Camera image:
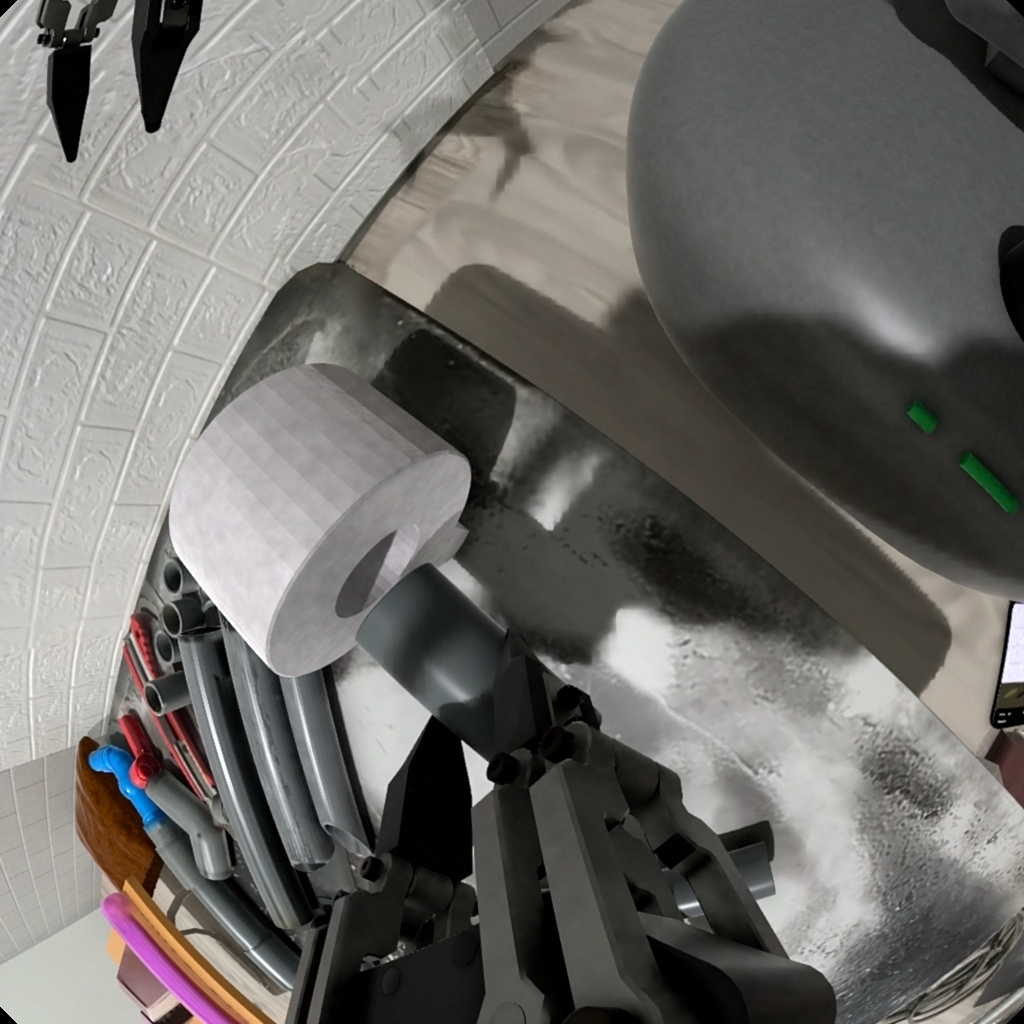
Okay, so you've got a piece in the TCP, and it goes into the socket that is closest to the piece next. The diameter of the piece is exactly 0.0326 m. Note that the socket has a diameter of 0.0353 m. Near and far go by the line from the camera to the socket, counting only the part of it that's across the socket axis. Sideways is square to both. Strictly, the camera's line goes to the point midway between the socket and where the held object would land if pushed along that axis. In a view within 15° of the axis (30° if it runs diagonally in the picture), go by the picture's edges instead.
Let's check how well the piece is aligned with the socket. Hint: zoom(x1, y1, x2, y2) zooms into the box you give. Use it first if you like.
zoom(260, 500, 570, 810)
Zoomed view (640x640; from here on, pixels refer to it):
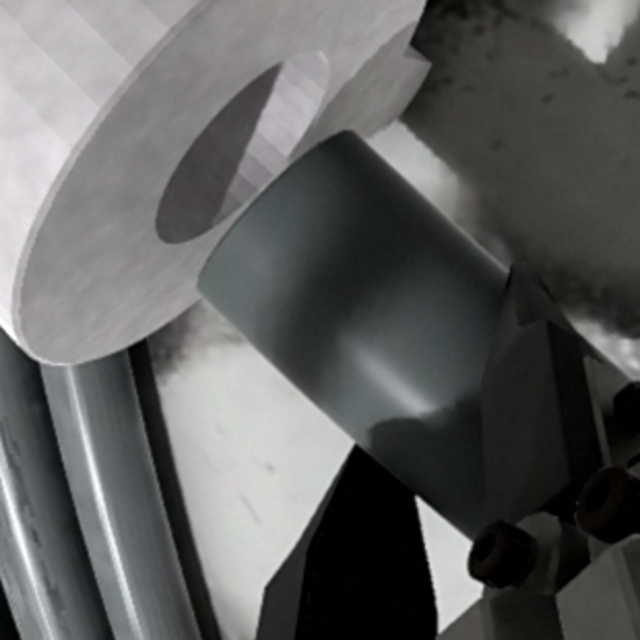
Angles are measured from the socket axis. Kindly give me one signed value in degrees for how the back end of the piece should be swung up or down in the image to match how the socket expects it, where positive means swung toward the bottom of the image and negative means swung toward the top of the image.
-2.4°
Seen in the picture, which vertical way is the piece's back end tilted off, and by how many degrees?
Down, 2.4°
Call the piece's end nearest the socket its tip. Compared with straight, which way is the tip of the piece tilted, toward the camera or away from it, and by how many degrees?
Toward the camera, 5.0°
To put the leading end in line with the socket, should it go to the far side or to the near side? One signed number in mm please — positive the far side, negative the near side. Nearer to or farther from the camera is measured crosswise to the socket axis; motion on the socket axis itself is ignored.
-5
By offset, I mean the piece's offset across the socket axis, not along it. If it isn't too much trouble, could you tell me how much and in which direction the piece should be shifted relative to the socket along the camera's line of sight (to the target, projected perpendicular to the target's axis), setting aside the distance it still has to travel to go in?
5 mm toward the camera
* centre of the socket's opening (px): [245, 150]
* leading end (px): [275, 211]
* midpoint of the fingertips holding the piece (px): [454, 349]
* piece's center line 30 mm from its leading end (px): [429, 354]
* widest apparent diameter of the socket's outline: 247 px
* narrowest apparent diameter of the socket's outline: 82 px
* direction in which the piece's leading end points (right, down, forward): [-0.75, -0.65, 0.13]
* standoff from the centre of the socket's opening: 8 mm
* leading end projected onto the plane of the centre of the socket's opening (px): [236, 176]
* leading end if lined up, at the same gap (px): [285, 185]
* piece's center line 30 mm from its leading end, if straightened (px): [434, 347]
